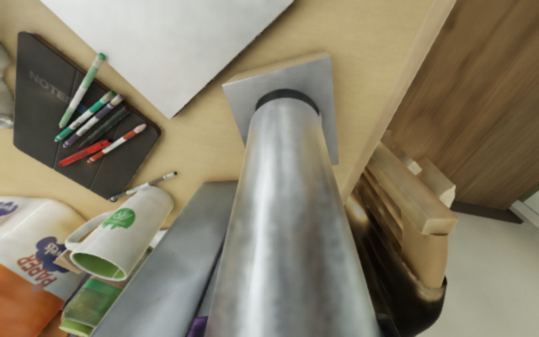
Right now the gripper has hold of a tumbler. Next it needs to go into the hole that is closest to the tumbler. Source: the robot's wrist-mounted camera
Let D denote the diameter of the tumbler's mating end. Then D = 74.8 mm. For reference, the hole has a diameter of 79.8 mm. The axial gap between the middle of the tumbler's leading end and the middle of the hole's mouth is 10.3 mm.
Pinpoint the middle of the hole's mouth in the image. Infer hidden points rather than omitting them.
[284, 126]
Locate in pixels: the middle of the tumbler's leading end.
[284, 130]
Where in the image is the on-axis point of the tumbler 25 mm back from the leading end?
[285, 145]
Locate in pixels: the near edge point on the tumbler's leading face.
[291, 97]
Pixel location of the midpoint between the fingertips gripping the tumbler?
[289, 306]
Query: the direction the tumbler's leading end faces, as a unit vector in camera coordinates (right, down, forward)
[0.04, -0.73, 0.68]
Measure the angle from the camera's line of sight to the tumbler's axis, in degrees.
36 degrees
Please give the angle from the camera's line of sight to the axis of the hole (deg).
24 degrees
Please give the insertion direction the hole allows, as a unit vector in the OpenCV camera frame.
[0.13, -0.58, 0.80]
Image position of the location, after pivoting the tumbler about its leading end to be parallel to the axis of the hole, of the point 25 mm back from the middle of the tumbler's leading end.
[282, 141]
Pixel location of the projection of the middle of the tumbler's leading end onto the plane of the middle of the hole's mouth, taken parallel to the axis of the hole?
[285, 126]
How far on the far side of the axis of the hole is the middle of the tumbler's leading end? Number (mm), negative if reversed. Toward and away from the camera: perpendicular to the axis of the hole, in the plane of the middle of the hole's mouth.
0
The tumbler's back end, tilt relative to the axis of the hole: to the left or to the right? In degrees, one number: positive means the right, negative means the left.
7
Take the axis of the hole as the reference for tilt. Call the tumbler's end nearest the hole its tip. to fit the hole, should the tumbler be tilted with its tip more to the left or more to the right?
right
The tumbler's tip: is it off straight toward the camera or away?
Toward, by 10°.
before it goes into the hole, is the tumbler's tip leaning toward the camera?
yes
